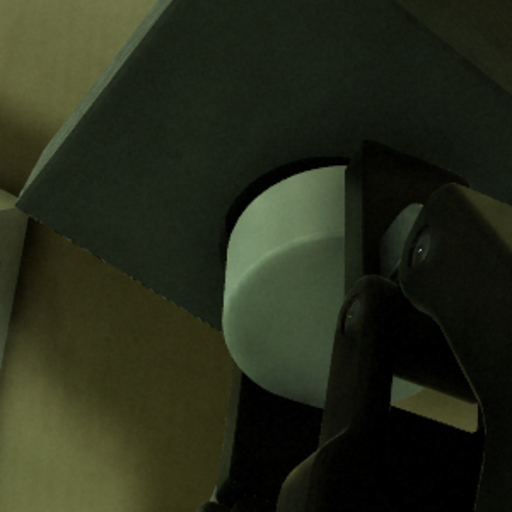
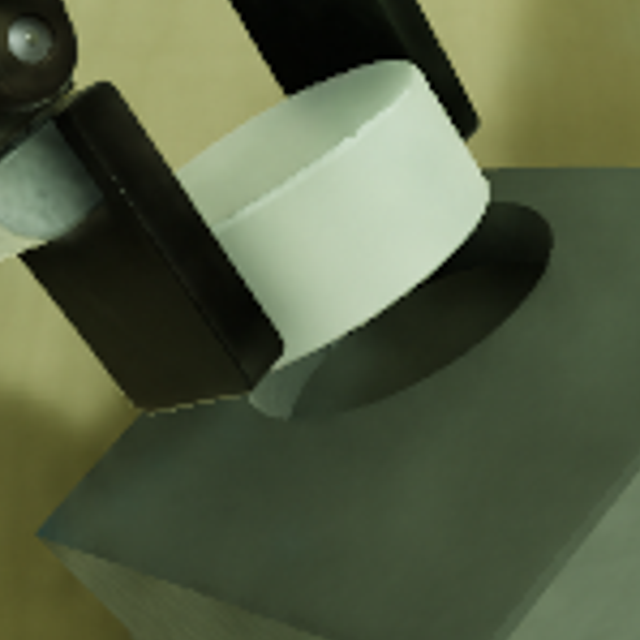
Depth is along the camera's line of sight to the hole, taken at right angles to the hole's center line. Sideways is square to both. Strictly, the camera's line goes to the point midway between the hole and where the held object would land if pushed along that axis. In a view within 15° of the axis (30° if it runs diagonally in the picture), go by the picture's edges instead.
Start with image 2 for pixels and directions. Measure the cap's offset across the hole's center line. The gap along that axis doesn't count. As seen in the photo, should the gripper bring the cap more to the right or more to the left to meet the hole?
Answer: It should bring it more to the right.

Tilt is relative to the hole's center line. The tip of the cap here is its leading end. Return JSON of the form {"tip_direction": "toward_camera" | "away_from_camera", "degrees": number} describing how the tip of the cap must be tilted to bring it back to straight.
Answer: {"tip_direction": "away_from_camera", "degrees": 5.2}

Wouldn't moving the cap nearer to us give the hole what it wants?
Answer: No

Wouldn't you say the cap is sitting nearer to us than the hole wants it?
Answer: Yes
